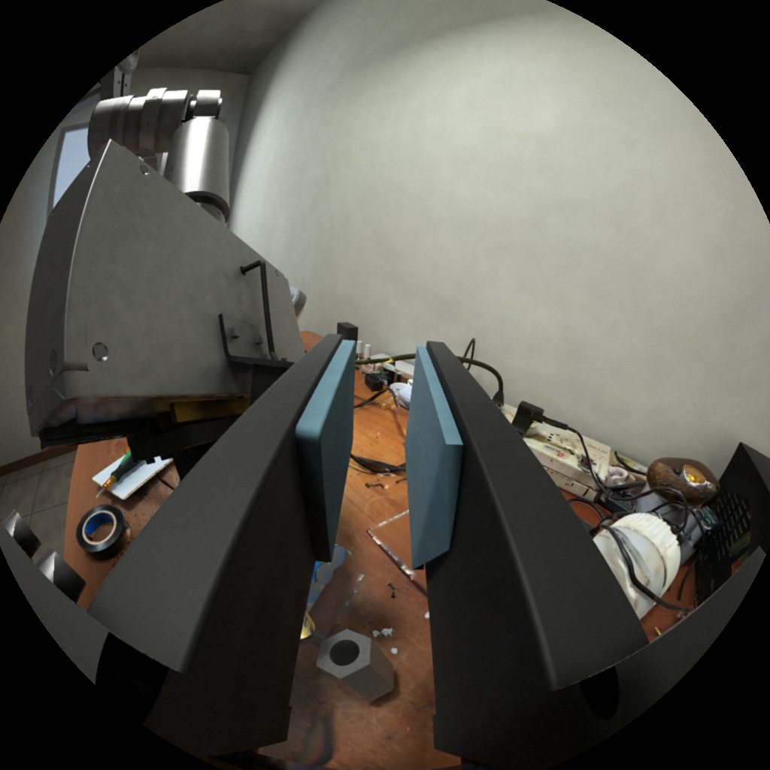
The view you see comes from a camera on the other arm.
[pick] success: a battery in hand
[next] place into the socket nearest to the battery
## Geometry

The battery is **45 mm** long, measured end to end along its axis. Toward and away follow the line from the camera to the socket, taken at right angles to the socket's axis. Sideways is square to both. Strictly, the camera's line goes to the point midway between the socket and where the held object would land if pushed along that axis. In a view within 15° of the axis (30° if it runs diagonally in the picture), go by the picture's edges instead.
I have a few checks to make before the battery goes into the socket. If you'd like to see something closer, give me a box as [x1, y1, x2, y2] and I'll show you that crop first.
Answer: [290, 600, 410, 720]
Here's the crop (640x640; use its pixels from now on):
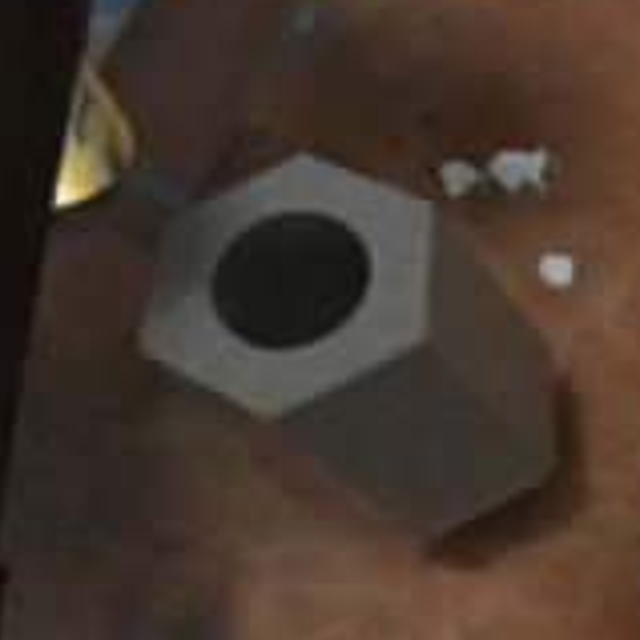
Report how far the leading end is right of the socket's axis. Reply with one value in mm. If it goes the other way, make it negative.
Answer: -8.4
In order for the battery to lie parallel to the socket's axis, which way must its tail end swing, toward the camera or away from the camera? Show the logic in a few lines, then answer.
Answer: If it were straight, the battery would be seen about 44° from end-on
It's seen about 52° from end-on
Its tail end leans 52 - 44 = 8° away from the camera, so its leading end points toward the camera
So: toward
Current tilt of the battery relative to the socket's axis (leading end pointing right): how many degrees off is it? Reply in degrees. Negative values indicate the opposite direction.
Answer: -7
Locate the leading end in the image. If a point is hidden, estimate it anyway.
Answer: (66, 161)
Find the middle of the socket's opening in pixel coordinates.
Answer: (285, 279)
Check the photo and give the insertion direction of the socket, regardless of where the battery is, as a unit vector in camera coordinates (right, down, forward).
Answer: [0.30, 0.94, 0.16]
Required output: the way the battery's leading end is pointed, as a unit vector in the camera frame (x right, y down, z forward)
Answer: [0.31, 0.95, -0.03]
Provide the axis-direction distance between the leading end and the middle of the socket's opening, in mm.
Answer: 28.2 mm
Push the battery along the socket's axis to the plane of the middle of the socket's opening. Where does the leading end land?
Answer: (190, 288)
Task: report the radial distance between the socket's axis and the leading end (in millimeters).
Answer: 10.7 mm
